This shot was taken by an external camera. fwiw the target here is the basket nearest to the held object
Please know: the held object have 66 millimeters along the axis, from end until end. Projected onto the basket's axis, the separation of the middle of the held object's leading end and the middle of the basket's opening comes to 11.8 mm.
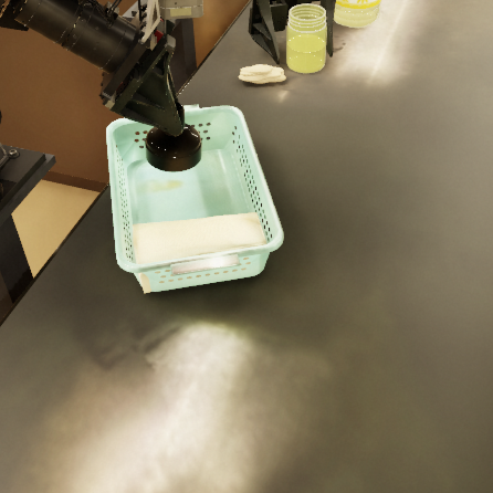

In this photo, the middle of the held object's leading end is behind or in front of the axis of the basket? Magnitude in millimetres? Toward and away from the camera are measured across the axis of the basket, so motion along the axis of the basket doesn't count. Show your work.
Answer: Leading end at (173, 155), basket at (186, 175)
Gap along the axis ≈ 11.8 mm
Pushed straight in, it lands at (174, 163)
Its miss has a component of 13.5 px away from the viewer
Scale that way ≈ 0.52 px/mm
Offset = 13.5 / 0.52 = 26.0 mm
Answer: behind, 26.0 mm
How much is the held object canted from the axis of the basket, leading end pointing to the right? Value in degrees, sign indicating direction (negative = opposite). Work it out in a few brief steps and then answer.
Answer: Leading end at (173, 155)
20 mm back along its center line: (173, 141)
If it were straight, that would be at (172, 141)
The difference has a component of 1.3 px to the right
At about 0.87 px/mm, that's 1.3 / 0.87 = 1.5 mm
Its back end leans asin(1.5 / 20) = 4° that way, so its leading end points to the left
Answer: -4
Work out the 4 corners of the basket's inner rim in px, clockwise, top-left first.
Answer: (109, 121), (236, 105), (282, 242), (122, 267)
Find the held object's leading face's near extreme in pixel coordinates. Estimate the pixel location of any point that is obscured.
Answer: (175, 172)
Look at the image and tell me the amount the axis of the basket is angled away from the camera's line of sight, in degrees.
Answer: 52 degrees
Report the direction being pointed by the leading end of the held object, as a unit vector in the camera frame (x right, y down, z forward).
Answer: [-0.06, 0.73, 0.68]
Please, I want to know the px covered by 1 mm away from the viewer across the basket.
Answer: 0.5
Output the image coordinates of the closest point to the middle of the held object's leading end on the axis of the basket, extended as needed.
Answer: (186, 167)
